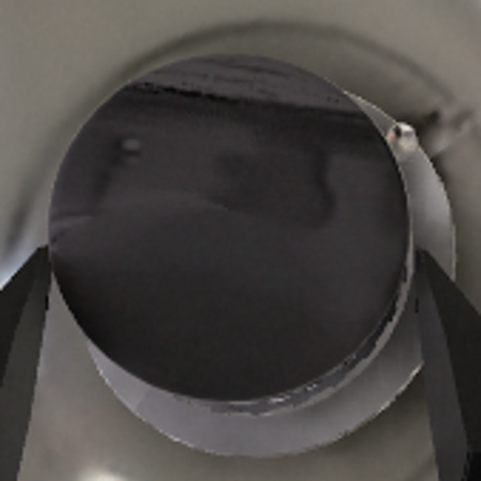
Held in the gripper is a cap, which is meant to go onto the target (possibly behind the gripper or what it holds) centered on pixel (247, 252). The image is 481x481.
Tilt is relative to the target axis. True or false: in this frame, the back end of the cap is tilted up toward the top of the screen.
True
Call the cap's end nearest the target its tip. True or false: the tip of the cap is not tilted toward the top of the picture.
True
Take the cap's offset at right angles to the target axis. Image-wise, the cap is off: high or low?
High
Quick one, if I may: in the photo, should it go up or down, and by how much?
Down, 3.6 mm
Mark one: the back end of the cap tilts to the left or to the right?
right
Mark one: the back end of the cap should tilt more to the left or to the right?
left
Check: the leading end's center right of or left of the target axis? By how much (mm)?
0.6 mm left
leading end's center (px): (230, 223)
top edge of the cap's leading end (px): (231, 62)
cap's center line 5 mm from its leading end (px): (230, 213)
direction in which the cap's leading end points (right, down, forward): [-0.01, 0.32, 0.95]
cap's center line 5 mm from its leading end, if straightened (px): (223, 216)
